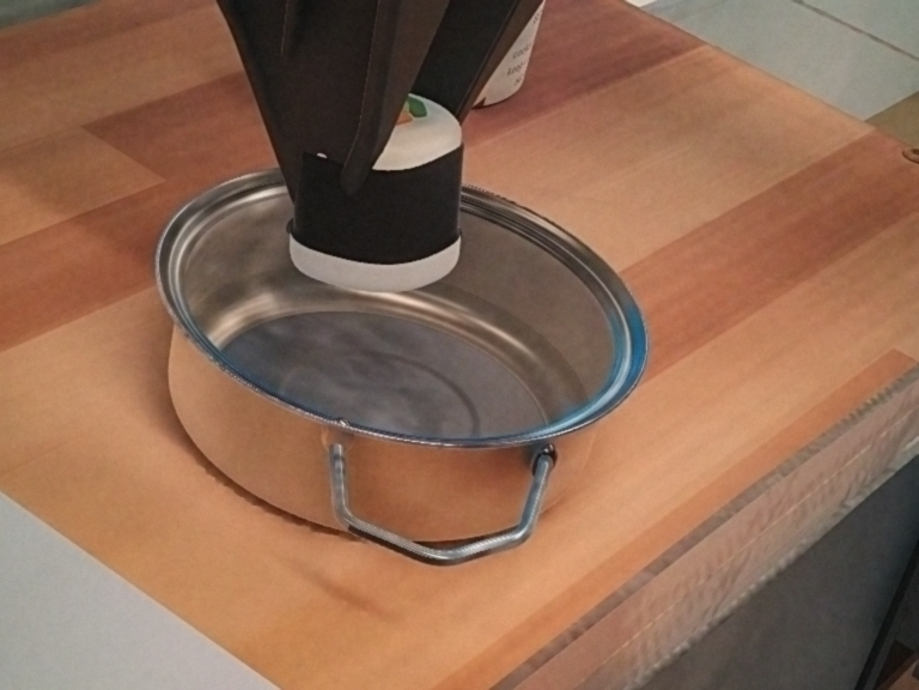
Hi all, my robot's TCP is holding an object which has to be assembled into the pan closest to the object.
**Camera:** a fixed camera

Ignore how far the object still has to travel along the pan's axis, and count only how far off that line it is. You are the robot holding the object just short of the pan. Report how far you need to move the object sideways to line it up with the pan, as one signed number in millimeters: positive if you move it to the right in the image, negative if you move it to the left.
+7.4 mm
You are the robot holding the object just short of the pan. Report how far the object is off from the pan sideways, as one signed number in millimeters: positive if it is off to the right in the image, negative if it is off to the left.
-7.4 mm
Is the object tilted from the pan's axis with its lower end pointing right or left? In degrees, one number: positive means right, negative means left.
+8.6
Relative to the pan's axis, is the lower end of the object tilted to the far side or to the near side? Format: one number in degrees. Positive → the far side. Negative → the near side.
-5.5
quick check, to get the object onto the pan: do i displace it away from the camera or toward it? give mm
toward the camera, 4.8 mm
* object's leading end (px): (375, 258)
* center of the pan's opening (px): (406, 291)
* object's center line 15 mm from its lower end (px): (378, 188)
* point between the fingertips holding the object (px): (354, 200)
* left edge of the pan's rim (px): (167, 237)
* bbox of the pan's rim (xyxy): [162, 165, 642, 440]
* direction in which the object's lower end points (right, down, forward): [-0.06, 0.88, 0.46]
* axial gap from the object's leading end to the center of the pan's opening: 3.0 mm
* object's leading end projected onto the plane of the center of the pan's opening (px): (372, 270)
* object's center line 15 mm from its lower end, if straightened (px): (389, 193)
